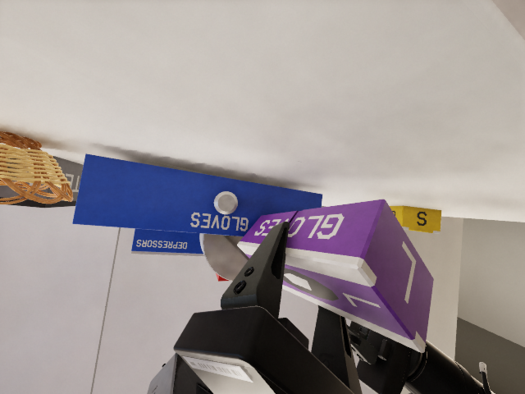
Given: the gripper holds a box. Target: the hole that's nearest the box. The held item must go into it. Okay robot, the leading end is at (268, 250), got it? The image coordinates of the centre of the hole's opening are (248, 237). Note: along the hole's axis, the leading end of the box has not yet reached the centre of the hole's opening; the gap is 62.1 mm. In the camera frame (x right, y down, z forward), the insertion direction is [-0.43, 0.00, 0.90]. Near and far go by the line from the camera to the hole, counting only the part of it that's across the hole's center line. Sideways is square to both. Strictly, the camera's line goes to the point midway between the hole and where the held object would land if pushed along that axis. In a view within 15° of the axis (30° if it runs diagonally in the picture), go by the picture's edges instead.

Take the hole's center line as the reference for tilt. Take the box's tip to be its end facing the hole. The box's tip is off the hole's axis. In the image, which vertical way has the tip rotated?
Down
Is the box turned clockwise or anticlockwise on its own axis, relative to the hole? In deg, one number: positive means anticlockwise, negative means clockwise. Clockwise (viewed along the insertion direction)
-0.3
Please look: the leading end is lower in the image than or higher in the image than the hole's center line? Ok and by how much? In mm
0.0 mm
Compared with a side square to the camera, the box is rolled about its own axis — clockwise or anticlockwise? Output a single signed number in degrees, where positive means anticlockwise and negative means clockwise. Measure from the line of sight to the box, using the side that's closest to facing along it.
-31.9
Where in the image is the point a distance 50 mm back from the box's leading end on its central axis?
(299, 255)
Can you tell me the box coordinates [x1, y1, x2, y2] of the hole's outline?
[220, 210, 272, 264]
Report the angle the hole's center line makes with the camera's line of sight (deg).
24.7 degrees
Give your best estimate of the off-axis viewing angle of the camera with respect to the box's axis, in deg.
33.6 degrees
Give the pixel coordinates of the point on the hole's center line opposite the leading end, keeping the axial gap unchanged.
(267, 249)
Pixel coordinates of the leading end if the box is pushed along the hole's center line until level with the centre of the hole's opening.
(248, 238)
